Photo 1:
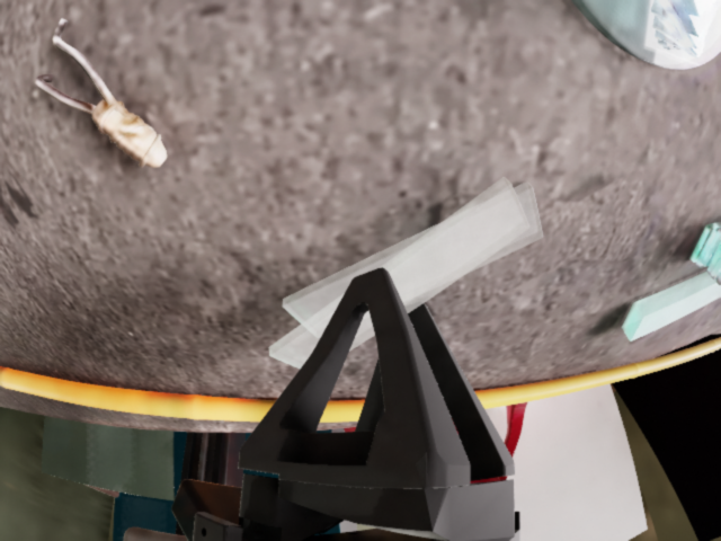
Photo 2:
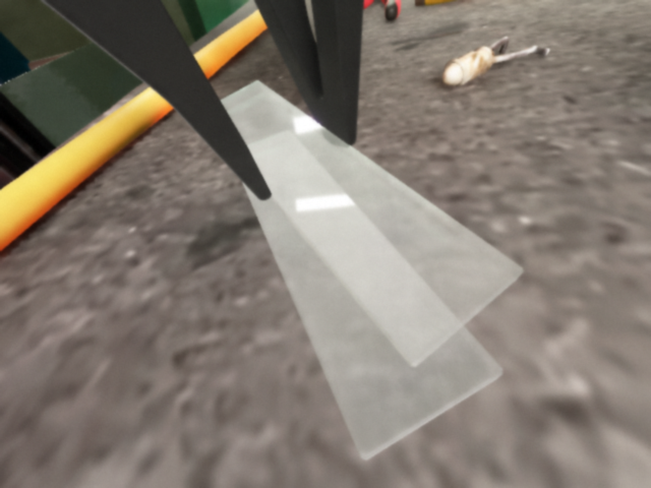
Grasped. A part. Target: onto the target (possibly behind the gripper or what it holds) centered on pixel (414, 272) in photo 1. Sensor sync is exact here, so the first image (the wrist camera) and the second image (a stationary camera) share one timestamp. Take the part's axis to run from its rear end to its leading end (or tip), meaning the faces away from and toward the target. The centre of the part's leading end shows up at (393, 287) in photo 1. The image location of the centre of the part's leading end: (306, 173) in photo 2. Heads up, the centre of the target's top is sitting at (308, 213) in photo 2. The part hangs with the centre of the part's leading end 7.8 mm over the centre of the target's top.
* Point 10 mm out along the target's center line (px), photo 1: (419, 289)
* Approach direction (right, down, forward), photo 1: [-0.09, -0.67, 0.74]
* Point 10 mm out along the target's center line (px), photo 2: (300, 187)
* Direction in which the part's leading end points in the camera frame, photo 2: [0.19, 0.53, 0.83]
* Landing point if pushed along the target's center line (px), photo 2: (311, 192)
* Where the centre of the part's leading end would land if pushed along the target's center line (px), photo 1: (390, 273)
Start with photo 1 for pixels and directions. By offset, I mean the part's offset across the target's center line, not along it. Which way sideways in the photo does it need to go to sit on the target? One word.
right
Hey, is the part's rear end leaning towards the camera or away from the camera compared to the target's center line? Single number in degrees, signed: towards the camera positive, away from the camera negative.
-4
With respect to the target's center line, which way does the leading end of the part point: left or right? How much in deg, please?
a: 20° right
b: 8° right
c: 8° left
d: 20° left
c
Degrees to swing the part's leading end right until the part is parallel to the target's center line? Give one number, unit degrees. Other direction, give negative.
+8
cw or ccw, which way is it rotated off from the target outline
ccw
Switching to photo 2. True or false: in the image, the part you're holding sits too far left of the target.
False
